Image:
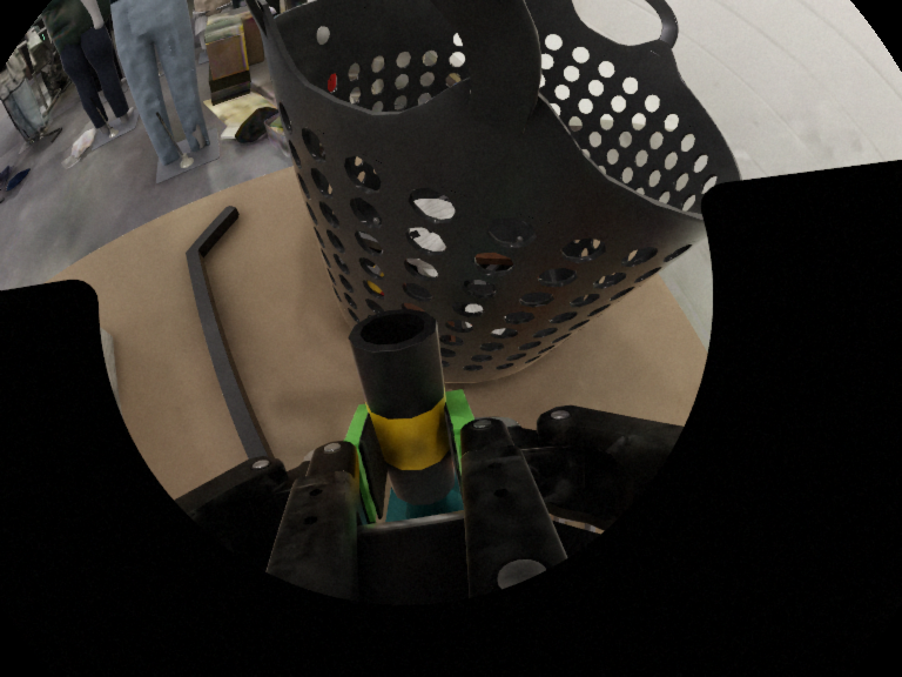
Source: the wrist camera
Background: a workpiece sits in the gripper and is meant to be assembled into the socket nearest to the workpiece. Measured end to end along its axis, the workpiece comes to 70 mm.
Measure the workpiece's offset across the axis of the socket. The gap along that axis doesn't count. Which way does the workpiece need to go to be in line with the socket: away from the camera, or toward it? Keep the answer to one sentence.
It needs to go toward the camera.
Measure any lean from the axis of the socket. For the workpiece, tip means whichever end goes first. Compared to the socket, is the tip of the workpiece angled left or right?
Right.
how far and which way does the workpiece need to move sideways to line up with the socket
3.1 mm right
